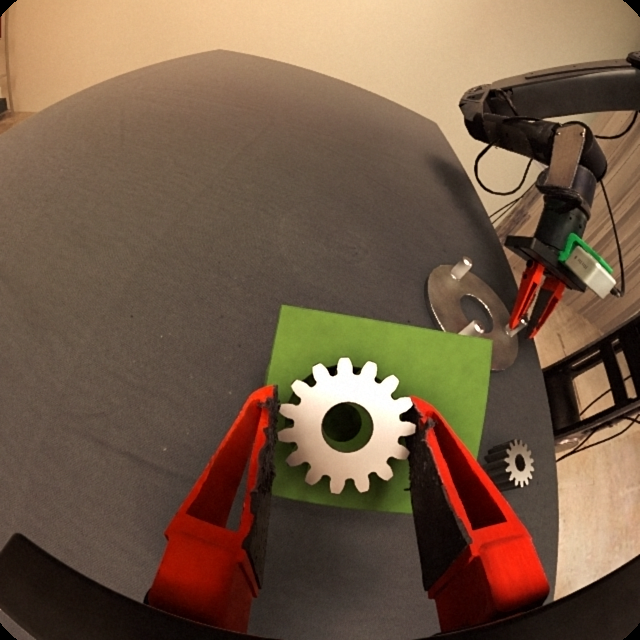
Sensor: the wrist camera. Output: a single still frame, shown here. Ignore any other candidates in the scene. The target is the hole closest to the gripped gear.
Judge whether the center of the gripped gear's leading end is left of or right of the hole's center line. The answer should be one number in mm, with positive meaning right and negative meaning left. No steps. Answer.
+0.1
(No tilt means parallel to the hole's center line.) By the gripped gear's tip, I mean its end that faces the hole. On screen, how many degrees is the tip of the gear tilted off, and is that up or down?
4°, down
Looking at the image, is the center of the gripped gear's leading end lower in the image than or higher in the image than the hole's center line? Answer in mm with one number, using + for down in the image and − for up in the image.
+0.3
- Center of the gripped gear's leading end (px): (341, 422)
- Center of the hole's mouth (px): (341, 420)
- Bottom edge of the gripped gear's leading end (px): (341, 476)
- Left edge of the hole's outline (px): (284, 420)
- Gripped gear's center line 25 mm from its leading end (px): (347, 427)
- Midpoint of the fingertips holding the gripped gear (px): (345, 408)
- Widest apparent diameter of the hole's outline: 112 px
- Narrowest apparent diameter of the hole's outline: 109 px
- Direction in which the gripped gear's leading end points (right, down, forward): [0.01, 0.28, 0.96]
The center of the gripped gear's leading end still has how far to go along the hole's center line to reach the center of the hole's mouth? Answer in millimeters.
Can't tell exactly from nearly end-on: about 0 to 13 mm. A side view would help.
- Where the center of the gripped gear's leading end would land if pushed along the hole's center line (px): (341, 421)
